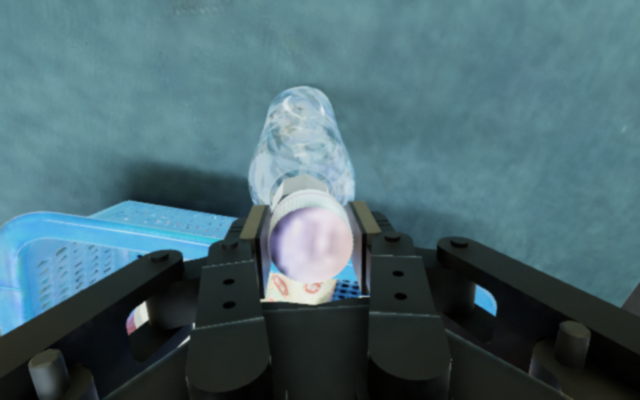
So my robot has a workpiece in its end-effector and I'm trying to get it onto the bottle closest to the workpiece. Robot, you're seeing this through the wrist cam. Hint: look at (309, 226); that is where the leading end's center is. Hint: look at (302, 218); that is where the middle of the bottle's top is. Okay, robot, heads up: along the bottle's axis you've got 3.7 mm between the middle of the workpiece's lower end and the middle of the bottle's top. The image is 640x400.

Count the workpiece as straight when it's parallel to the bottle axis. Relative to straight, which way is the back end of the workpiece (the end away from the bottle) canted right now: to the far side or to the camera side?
Camera side
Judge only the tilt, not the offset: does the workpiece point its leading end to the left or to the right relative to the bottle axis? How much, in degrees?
0 degrees
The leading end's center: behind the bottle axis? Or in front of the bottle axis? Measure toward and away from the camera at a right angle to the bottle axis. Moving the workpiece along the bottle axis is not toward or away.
Behind
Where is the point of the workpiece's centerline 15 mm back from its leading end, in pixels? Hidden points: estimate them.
(310, 241)
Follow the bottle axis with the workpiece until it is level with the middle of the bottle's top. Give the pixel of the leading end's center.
(309, 222)
